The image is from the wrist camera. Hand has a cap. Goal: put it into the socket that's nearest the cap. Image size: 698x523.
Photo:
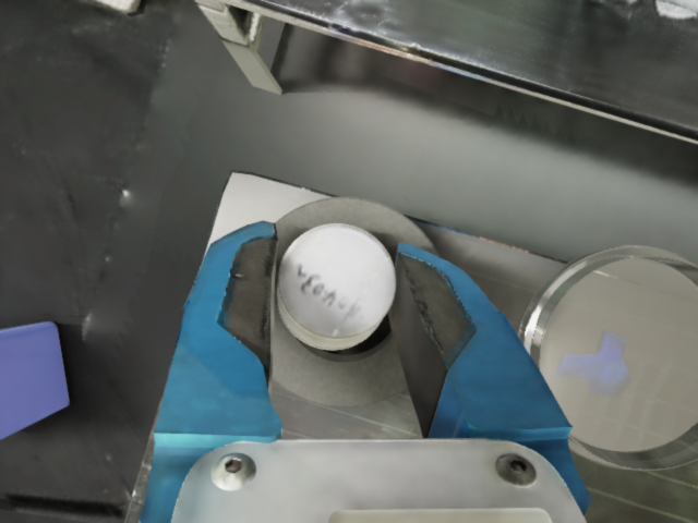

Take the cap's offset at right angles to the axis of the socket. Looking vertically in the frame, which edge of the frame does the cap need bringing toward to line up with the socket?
The bottom edge
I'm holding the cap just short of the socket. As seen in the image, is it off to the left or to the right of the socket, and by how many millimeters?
To the left, 3.7 mm
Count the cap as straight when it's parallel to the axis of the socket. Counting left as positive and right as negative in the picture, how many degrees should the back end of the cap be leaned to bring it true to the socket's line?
8°
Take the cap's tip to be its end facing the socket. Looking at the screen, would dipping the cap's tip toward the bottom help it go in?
No
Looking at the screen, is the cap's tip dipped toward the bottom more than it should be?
Yes
